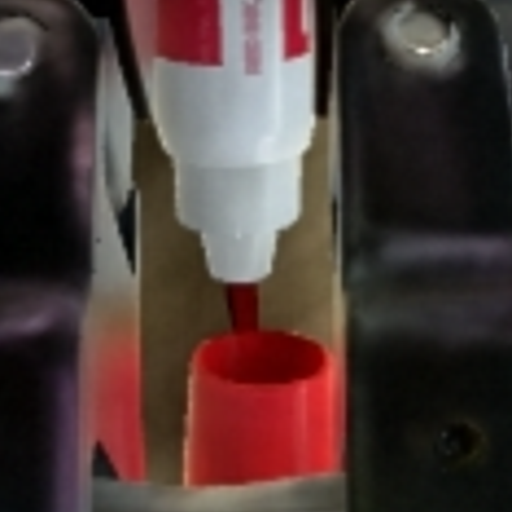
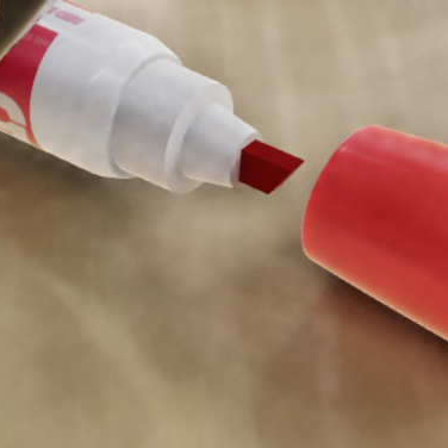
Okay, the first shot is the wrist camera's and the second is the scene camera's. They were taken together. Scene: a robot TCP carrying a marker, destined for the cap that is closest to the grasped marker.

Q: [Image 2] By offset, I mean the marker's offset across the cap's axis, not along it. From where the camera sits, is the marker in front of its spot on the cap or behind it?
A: in front
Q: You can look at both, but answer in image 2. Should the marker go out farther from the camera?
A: Yes
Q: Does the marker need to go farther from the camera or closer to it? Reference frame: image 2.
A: Farther from the camera, by 2.8 mm.
